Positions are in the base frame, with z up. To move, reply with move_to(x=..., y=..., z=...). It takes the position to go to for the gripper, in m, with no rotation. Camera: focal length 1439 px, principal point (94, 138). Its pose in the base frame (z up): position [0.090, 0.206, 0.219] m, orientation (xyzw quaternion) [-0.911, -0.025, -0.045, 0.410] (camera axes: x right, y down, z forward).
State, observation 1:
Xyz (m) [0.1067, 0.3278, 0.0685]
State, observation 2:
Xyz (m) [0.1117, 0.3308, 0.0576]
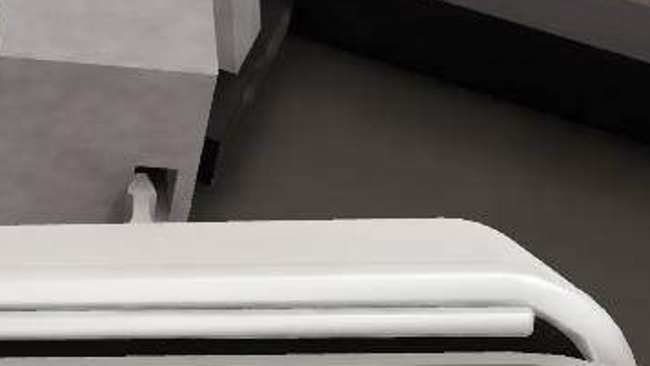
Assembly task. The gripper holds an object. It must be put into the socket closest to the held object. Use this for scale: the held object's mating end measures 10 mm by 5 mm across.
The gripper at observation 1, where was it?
[0.1067, 0.3278, 0.0685]
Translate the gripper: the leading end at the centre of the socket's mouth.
move_to(x=0.1141, y=0.3314, z=0.0557)
